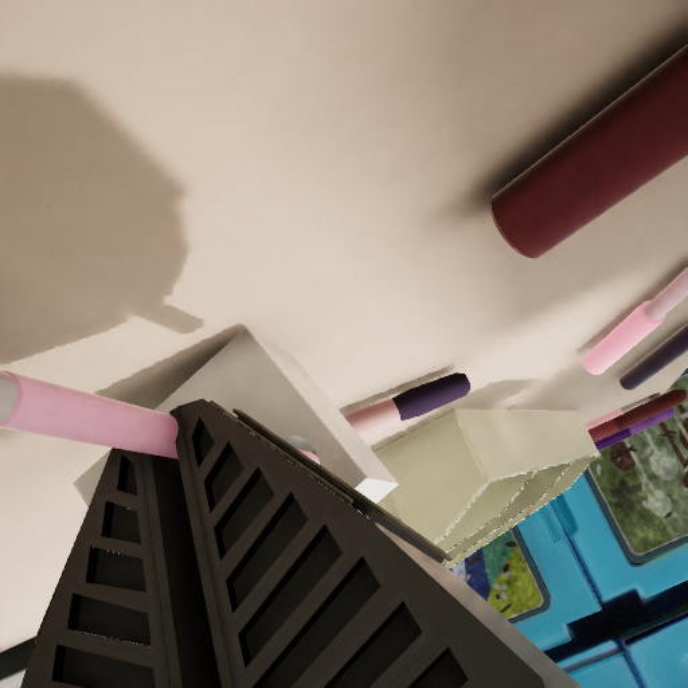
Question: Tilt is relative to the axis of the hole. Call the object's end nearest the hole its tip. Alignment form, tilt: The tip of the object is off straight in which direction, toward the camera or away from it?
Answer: The tip is off straight by 5.9° toward the camera.

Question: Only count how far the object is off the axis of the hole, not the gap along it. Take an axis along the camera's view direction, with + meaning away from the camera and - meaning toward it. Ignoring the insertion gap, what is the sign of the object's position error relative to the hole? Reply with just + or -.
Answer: -

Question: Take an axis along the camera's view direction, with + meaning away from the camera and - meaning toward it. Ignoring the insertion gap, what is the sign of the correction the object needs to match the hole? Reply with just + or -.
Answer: +

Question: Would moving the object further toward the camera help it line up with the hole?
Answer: No
